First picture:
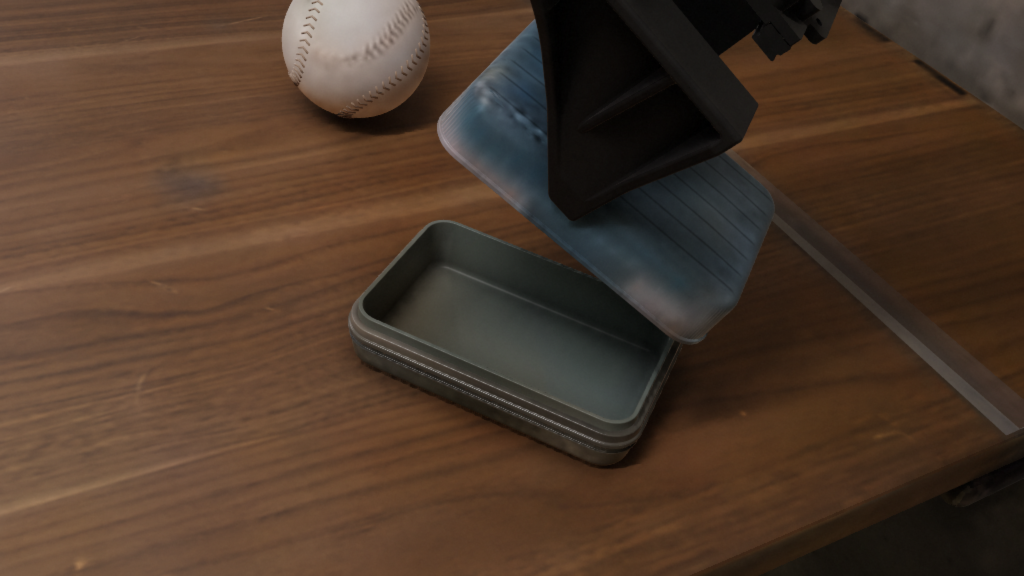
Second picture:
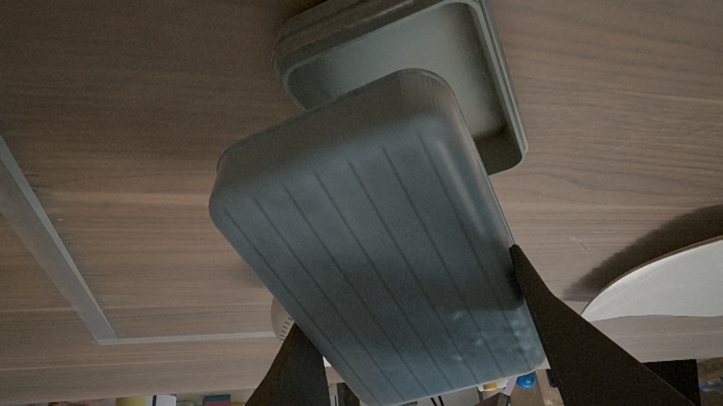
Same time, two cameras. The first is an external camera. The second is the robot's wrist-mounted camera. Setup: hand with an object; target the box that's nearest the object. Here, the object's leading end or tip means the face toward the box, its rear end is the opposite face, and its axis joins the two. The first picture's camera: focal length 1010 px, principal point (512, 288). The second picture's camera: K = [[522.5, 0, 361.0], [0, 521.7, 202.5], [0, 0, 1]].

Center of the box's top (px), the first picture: (523, 311)
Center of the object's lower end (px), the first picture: (600, 188)
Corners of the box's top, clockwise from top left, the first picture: (436, 212), (687, 313), (630, 432), (346, 310)
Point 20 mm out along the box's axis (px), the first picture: (531, 273)
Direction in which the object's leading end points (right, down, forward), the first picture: [-0.49, 0.51, 0.71]
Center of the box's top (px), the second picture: (420, 127)
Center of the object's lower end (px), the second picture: (393, 248)
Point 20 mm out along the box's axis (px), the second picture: (429, 166)
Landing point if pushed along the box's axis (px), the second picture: (373, 121)
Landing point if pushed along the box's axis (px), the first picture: (571, 303)
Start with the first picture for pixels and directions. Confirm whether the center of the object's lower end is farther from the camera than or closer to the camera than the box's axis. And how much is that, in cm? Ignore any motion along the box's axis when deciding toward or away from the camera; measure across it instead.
Farther, 1.16 cm
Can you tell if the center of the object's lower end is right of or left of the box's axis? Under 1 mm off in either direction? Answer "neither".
Right
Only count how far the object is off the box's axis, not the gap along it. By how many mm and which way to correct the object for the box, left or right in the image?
17.6 mm left
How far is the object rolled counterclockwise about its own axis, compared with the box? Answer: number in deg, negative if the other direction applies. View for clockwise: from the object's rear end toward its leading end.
1
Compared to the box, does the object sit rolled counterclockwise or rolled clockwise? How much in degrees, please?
Counterclockwise, 1°
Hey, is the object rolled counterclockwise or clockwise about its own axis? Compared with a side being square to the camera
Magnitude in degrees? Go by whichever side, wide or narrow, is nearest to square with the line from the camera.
Counterclockwise, 6°
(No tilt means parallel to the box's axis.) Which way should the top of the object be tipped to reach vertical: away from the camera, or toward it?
away
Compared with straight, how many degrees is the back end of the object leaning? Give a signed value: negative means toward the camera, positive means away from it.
-8°
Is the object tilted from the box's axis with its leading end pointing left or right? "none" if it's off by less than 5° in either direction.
Left
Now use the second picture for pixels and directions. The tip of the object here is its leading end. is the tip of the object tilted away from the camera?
yes
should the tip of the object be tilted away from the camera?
no
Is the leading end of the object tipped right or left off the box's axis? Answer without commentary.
Right
